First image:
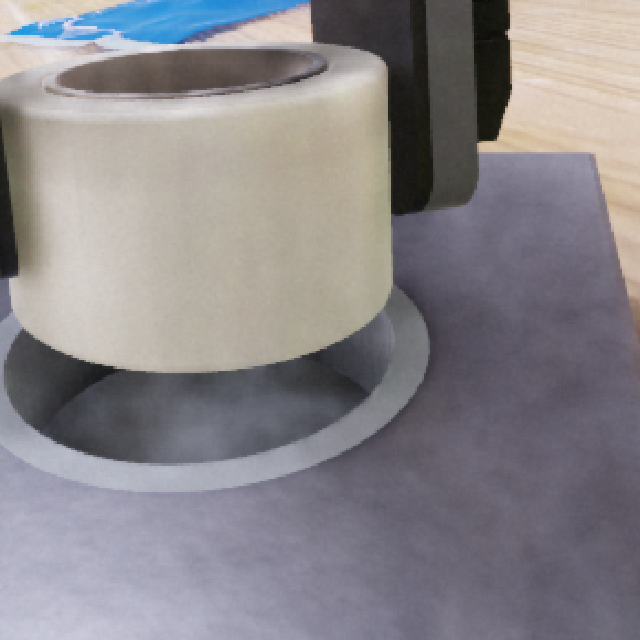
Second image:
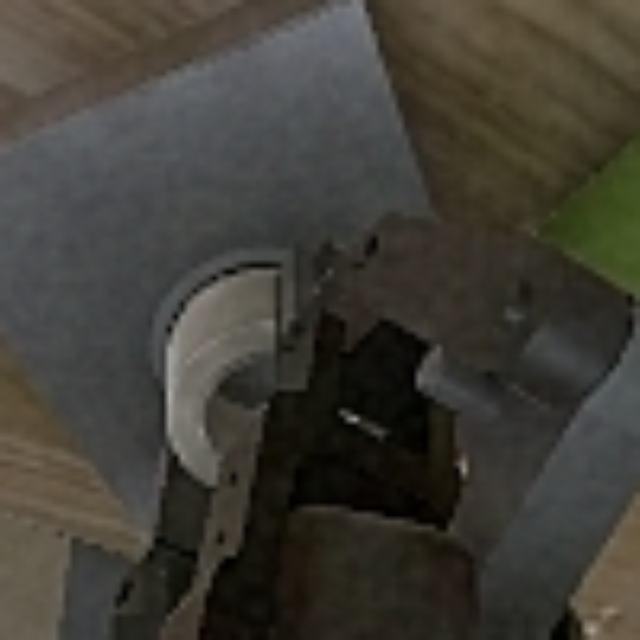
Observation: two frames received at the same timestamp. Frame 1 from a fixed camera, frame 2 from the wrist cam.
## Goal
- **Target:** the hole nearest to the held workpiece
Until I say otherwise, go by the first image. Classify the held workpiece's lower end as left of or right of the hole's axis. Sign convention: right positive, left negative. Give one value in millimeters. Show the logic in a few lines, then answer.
Leading end at (198, 281), hole at (194, 336)
Gap along the axis ≈ 5.6 mm
Pushed straight in, it lands at (204, 328)
Its miss has a component of 11.1 px right
Scale that way ≈ 9.3 px/mm
Offset = 11.1 / 9.3 = 1.2 mm
Answer: 1.2

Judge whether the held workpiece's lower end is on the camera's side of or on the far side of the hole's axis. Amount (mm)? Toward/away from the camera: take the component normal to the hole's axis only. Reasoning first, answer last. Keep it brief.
The first image: leading end at (198, 281), hole at (194, 336)
The second image: leading end at (266, 356), hole at (265, 348)
Let g be the gap along the axis, d the offset away from the first image's camera, and s the offset to the right in the first image
s ≈ 1.2 mm
In the first image it looks 5.6 mm out along the axis: 0.86 g + 0.5 d = 5.6
In the second image it looks 1.7 mm out along the axis: 0.57 g - 0.64 d - 0.52 s = 1.7
Solving: g = 5.7 mm, d = 1.4 mm
Answer: Far side, 1.4 mm

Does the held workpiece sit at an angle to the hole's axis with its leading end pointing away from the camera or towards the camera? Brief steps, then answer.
If it were straight, the held workpiece would be seen about 63° from end-on
It's seen about 67° from end-on
Its back end leans 67 - 63 = 4° away from the camera, so its leading end points towards the camera
Answer: Towards

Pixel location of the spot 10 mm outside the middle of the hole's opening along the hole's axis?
(182, 251)

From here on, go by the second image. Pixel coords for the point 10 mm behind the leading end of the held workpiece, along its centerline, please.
(269, 382)

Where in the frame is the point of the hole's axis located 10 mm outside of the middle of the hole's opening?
(268, 376)

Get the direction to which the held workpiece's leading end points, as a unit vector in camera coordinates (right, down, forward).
[-0.09, -0.56, 0.82]

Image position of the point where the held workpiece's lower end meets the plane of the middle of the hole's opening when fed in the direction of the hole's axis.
(264, 340)

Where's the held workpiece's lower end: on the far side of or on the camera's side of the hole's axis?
Camera's side
